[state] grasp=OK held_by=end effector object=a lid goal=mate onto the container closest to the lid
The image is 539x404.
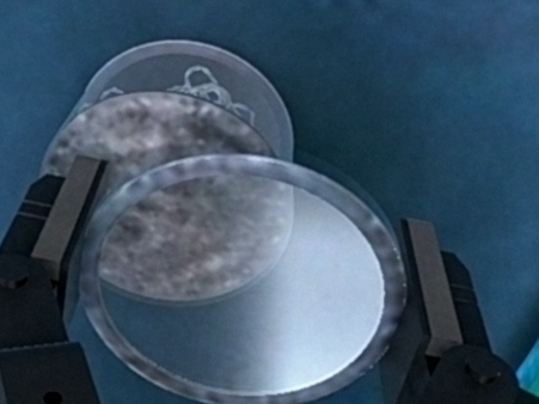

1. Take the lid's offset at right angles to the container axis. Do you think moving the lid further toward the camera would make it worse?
Yes

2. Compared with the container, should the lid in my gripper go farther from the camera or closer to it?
It should go farther from the camera.

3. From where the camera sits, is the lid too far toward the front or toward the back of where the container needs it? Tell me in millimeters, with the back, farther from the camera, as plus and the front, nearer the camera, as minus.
-10 mm

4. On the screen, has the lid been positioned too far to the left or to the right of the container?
It has been positioned too far to the right.

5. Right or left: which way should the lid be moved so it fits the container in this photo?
left
